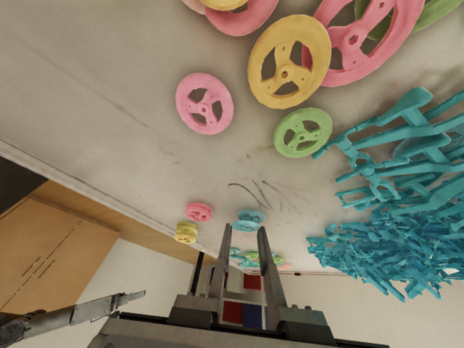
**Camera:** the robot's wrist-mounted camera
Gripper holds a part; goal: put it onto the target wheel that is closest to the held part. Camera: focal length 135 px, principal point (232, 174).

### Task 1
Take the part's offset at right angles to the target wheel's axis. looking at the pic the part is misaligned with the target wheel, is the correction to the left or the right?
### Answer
to the right
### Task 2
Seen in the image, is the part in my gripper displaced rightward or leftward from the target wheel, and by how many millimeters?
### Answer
Leftward, 6.1 mm
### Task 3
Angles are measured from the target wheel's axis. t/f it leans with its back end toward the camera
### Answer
false
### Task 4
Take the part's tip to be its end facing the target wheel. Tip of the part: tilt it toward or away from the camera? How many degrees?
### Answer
Away, 6°
